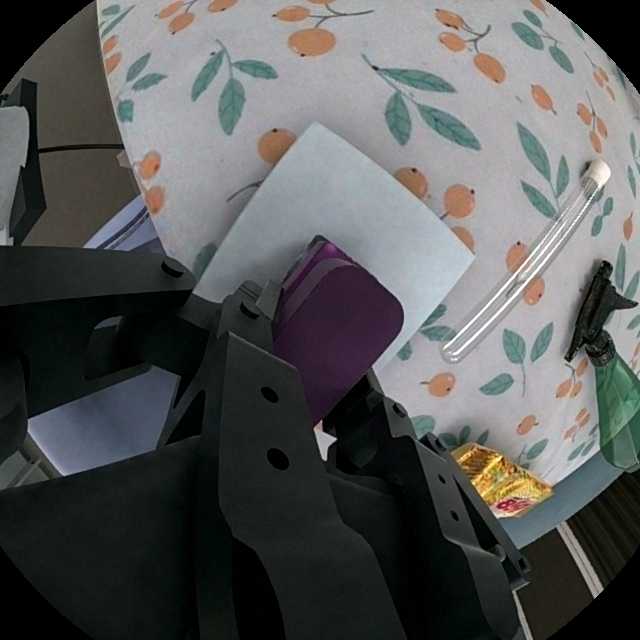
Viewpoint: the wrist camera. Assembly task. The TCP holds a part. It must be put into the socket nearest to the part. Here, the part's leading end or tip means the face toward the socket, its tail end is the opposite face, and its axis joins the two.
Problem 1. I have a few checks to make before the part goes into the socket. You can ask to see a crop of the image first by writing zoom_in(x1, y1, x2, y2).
zoom_in(150, 150, 400, 400)
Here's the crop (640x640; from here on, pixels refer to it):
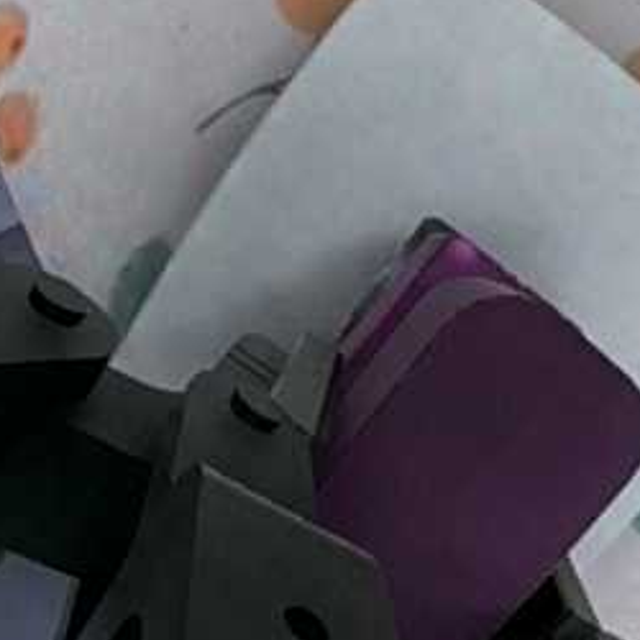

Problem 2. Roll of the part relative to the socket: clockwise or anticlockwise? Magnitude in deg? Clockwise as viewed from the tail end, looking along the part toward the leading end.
clockwise, 2 deg

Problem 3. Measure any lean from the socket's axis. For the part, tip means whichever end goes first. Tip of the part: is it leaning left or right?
Left.

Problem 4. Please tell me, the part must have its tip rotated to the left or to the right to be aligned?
To the right.

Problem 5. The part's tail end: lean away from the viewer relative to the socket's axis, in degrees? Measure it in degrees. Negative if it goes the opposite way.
-2

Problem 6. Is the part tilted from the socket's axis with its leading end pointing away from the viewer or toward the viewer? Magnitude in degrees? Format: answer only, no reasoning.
away, 2 deg

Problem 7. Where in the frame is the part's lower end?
(391, 442)

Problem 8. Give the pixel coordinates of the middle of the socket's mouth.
(396, 421)

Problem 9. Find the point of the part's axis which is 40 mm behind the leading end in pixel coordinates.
(418, 555)

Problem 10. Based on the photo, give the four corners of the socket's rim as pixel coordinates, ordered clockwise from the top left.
(429, 210), (589, 335), (370, 598), (222, 500)

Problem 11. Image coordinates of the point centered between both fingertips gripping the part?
(388, 482)

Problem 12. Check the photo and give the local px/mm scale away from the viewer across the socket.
5.3

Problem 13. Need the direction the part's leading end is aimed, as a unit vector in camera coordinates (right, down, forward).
[-0.13, -0.31, 0.94]

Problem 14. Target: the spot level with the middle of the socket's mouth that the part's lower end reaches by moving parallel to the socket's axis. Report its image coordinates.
(395, 424)

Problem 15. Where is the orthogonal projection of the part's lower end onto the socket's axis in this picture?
(392, 439)
